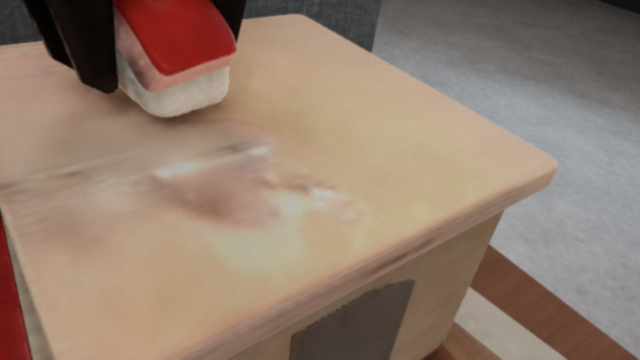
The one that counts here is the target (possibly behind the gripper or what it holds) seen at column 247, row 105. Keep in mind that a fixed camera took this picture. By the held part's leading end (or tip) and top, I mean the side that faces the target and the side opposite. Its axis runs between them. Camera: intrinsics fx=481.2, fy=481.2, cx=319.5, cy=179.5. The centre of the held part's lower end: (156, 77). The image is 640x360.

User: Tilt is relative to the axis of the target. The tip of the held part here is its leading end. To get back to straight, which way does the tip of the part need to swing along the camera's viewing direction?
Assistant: Toward the camera

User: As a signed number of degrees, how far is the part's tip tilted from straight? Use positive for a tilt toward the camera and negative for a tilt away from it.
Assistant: -4°

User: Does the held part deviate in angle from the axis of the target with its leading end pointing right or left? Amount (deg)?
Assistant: 3° left

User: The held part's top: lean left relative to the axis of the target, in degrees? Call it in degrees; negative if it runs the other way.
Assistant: -3

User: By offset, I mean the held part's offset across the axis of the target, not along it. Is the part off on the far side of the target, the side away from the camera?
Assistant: Yes

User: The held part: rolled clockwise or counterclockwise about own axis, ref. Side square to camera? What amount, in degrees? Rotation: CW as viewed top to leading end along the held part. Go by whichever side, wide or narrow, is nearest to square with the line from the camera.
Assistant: 30° counterclockwise

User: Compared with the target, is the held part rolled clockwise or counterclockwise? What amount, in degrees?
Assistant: 9° counterclockwise

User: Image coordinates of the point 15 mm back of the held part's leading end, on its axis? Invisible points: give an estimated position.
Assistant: (154, 34)

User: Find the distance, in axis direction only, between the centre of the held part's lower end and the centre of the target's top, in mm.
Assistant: 6.3

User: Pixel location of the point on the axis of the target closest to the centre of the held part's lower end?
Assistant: (247, 88)

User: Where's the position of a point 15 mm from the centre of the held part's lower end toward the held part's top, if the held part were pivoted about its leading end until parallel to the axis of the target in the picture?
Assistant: (152, 32)

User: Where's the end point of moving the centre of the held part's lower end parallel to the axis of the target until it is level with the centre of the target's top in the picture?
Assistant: (157, 94)
